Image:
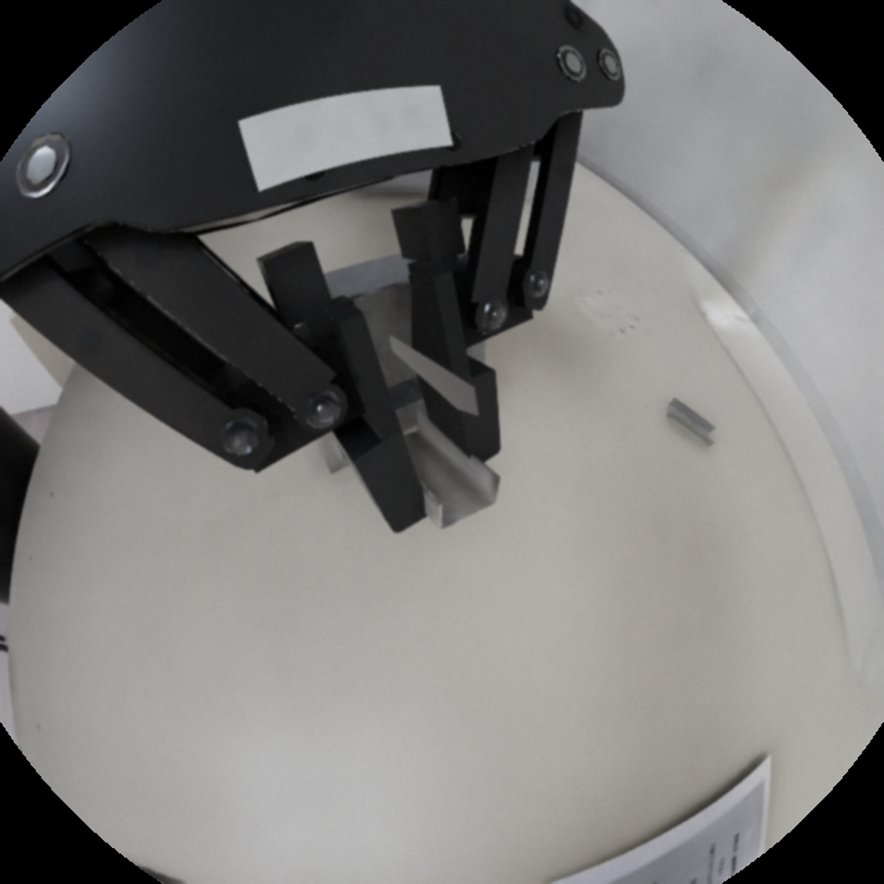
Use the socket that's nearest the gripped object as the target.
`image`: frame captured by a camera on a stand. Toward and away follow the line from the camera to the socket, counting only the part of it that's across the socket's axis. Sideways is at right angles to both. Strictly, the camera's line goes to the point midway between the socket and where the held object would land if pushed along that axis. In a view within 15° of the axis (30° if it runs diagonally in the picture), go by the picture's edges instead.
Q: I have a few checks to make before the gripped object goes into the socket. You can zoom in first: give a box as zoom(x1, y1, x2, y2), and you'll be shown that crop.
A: zoom(250, 310, 510, 570)
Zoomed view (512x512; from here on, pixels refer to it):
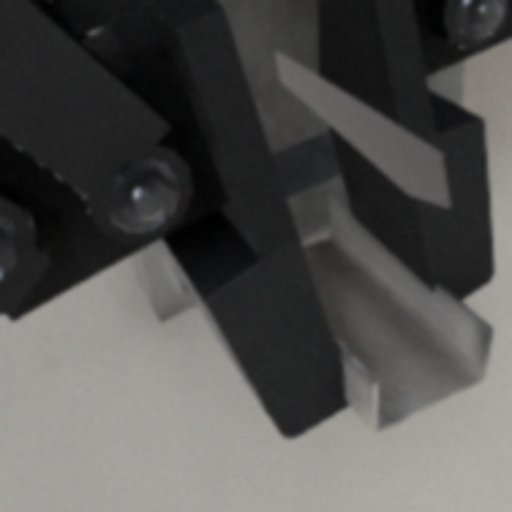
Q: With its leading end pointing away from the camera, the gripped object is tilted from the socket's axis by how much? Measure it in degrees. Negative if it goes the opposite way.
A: +6
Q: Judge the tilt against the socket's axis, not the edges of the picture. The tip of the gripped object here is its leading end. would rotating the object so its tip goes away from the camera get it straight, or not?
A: no
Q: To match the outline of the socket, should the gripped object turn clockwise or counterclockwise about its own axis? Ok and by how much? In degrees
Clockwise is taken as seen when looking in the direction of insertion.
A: Counterclockwise, 7°
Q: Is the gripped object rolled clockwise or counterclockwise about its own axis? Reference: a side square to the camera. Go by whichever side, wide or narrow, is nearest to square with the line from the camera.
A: Clockwise
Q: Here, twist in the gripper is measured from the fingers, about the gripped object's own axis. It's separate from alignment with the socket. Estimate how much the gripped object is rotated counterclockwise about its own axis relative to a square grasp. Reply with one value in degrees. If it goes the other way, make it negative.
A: -13
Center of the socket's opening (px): (299, 168)
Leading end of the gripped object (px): (285, 232)
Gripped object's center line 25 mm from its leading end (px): (416, 364)
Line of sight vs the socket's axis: 44°
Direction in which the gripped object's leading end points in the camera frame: [-0.55, -0.49, 0.68]
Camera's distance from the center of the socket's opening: 8.7 cm
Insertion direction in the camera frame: [-0.57, -0.57, 0.59]
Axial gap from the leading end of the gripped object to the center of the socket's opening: 8.1 mm
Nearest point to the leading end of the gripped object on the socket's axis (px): (334, 203)
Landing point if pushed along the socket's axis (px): (252, 195)
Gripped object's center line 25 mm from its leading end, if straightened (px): (420, 382)
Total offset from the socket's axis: 6.7 mm
